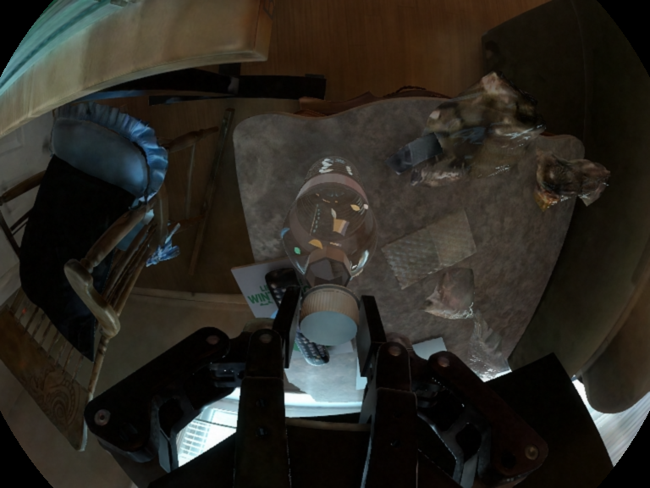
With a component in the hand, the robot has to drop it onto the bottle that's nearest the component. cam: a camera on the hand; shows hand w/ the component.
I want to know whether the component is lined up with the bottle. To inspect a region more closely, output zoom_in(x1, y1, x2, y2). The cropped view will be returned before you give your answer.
zoom_in(270, 230, 410, 370)
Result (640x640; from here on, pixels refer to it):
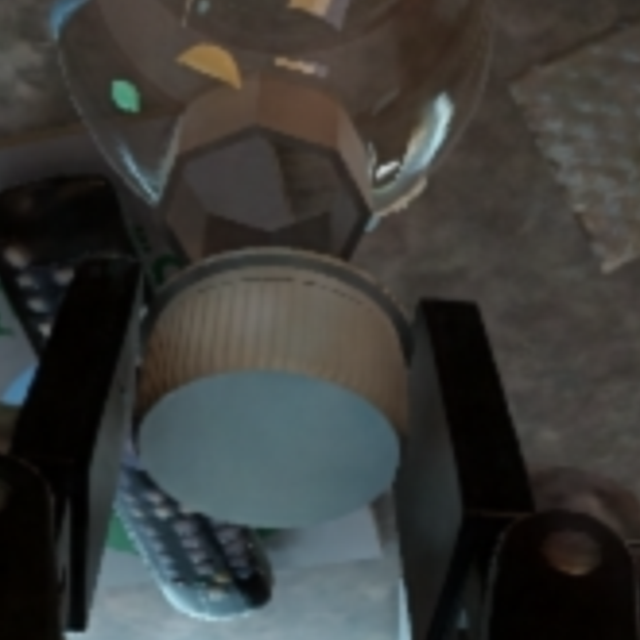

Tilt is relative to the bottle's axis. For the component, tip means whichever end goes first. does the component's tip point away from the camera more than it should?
no
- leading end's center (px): (276, 346)
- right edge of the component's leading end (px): (412, 354)
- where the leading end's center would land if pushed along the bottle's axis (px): (278, 299)

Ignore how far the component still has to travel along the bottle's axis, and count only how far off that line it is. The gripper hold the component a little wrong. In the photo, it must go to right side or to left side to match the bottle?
Left side

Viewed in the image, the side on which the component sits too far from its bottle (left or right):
Right

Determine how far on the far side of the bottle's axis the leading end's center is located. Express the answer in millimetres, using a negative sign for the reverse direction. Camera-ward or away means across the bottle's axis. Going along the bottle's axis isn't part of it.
11.9
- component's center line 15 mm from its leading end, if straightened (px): (271, 445)
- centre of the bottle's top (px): (261, 217)
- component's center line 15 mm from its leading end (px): (268, 451)
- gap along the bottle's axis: 8.2 mm
